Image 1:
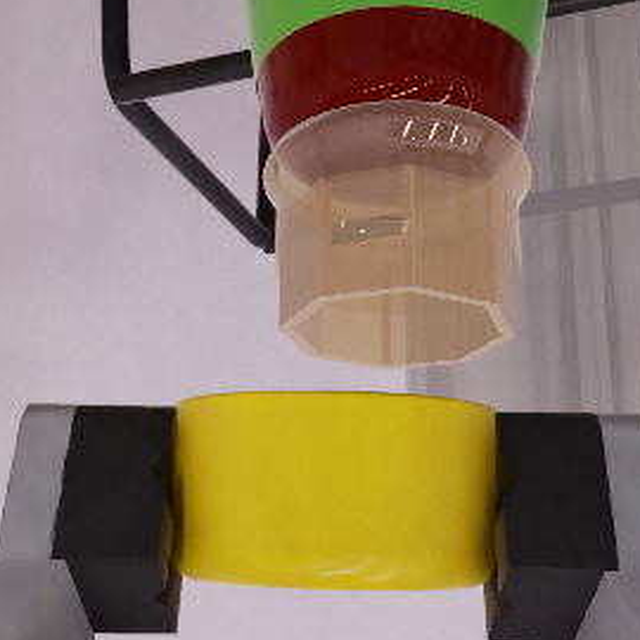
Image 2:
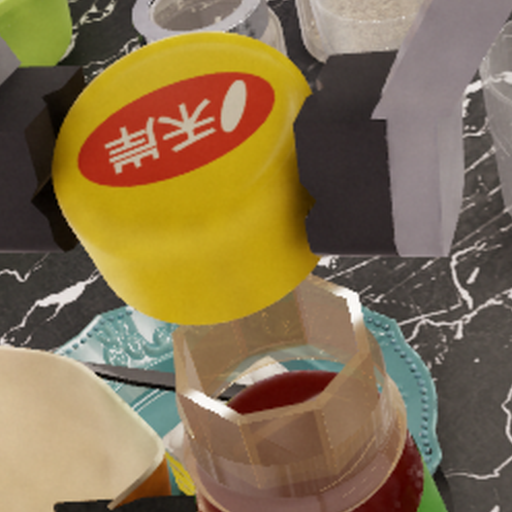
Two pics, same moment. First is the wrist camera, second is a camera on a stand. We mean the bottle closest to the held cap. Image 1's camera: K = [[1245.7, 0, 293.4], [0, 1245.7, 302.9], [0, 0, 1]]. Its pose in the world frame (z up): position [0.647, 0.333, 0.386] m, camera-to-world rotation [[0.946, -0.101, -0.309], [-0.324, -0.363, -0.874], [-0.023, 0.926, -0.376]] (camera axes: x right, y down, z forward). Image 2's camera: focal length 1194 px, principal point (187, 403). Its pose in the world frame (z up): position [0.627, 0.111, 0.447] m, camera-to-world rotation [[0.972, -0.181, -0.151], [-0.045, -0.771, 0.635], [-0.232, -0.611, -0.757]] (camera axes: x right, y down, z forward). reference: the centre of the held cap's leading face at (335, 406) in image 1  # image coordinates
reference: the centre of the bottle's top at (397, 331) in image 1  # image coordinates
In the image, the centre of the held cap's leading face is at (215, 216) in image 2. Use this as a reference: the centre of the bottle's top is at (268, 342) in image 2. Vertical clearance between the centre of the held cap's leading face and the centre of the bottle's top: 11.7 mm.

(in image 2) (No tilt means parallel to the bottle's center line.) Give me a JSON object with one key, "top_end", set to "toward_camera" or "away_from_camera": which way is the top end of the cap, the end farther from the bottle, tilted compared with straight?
{"top_end": "toward_camera"}

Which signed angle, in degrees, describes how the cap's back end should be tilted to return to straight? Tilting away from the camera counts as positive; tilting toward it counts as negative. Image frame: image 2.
+11°

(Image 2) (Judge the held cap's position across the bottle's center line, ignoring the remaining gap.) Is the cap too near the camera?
No

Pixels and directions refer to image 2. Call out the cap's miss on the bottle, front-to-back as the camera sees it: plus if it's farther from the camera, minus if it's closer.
+12 mm
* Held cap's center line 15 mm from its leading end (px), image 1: (332, 563)
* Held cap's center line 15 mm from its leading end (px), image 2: (180, 140)
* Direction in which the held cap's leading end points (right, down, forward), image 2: [0.28, 0.44, 0.85]
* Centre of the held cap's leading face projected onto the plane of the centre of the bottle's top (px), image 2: (235, 282)
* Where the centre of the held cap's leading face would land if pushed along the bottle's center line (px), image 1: (337, 296)

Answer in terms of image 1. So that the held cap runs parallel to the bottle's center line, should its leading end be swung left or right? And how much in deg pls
Left, 1°
